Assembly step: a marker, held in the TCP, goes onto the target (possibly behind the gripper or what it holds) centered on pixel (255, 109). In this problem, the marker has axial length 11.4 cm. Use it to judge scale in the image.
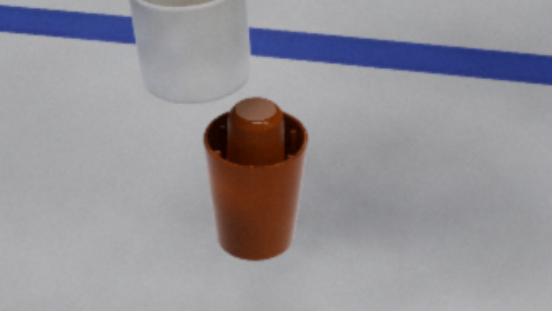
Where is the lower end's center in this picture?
[196, 74]

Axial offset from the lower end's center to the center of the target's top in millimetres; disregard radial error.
5.7 mm

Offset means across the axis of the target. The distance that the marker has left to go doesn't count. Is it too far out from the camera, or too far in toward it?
Too far out from the camera, 1.9 mm.

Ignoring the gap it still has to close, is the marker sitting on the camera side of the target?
No

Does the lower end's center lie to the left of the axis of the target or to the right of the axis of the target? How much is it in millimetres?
9.6 mm left

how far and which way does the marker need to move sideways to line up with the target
9.6 mm right

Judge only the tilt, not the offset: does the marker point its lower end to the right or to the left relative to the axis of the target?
right

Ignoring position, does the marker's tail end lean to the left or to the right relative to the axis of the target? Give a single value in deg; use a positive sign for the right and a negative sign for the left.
-3

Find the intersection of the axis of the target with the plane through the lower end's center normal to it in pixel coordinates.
[255, 79]

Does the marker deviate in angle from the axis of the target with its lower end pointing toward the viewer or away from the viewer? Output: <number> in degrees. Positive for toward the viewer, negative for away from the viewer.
1

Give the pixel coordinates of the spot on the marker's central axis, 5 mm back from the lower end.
[193, 46]

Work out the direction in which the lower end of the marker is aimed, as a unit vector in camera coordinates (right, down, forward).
[0.07, 0.70, 0.71]

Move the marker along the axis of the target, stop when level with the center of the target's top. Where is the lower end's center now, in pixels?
[198, 104]
